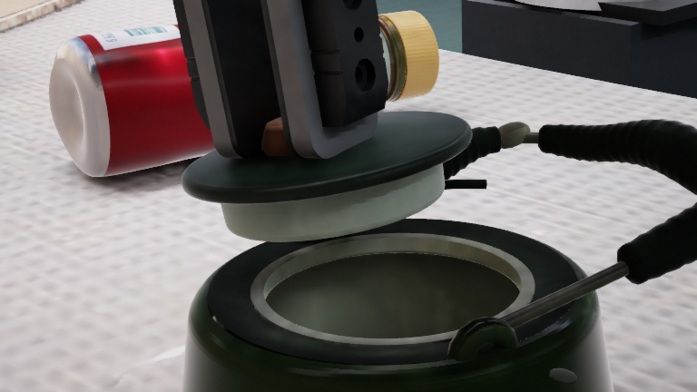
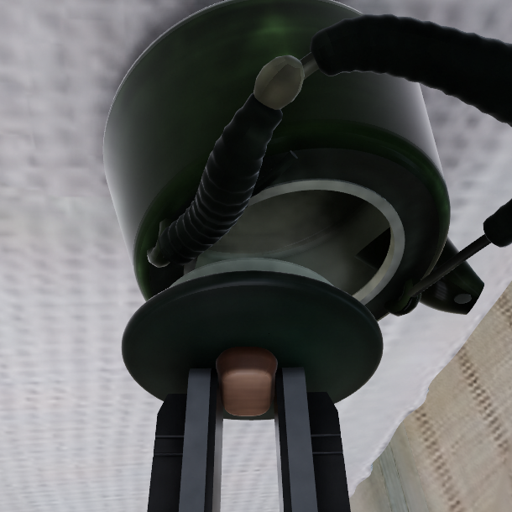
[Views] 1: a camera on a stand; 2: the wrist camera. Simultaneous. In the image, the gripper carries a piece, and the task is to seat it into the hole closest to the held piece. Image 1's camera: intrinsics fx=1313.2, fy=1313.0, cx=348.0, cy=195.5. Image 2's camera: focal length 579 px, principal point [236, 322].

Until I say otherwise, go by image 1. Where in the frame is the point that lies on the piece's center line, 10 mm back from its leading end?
[327, 162]

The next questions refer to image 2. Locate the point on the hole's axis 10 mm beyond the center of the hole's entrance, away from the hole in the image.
[302, 298]

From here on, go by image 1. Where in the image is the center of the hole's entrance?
[392, 282]

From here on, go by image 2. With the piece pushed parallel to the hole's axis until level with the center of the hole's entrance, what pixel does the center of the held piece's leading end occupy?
[243, 277]

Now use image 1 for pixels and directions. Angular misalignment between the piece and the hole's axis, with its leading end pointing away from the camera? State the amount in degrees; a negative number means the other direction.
-4.5

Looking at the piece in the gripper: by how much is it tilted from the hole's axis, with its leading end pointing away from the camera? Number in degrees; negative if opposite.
-4.5

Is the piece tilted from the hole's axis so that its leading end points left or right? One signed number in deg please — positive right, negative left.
7.3

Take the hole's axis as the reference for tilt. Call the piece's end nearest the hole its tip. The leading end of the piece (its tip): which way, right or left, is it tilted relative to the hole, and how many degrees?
Right, 7.3°

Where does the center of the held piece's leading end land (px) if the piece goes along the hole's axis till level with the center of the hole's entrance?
[339, 268]

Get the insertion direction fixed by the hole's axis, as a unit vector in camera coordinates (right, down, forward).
[0.04, 0.94, 0.33]

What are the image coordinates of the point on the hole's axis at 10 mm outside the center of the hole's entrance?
[390, 237]

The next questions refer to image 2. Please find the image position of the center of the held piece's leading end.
[251, 318]

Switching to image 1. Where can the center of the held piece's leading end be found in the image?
[336, 207]

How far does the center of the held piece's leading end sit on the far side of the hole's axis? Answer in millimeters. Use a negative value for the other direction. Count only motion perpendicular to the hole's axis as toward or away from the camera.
8.5

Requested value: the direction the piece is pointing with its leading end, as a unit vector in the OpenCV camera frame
[0.17, 0.95, 0.25]

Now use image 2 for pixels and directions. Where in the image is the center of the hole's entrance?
[295, 270]
